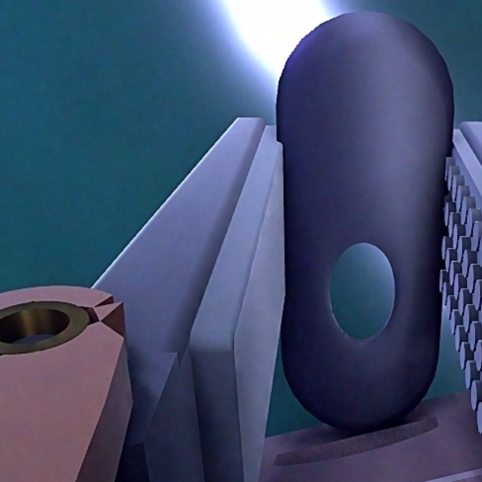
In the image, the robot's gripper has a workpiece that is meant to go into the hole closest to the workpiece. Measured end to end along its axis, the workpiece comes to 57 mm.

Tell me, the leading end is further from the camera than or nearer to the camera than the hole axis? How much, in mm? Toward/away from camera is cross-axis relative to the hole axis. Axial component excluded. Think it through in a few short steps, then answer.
Leading end at (359, 426), hole at (355, 444)
Gap along the axis ≈ 1.1 mm
Pushed straight in, it lands at (360, 432)
Its miss has a component of 10.4 px further from the camera
Scale that way ≈ 2.0 px/mm
Offset = 10.4 / 2.0 = 5.2 mm
Answer: 5.2 mm further
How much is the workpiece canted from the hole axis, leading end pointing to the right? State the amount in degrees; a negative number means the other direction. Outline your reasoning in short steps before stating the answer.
Leading end at (359, 426)
50 mm back along its center line: (365, 71)
If it were straight, that would be at (272, 88)
The difference has a component of 89.9 px to the right
At about 7.46 px/mm, that's 89.9 / 7.46 = 12.1 mm
Its tail end leans asin(12.1 / 50) = 14° that way, so its leading end points to the left
Answer: -14
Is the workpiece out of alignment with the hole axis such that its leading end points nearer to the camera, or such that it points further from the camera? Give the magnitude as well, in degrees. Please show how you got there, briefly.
If it were straight, the workpiece would be seen about 74° from end-on
It's seen about 66° from end-on
Its tail end leans 74 - 66 = 8° nearer to the camera, so its leading end points further from the camera
Answer: 8° further
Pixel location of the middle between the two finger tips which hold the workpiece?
(361, 198)
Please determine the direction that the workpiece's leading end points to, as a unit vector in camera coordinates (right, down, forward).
[-0.02, 0.95, 0.32]
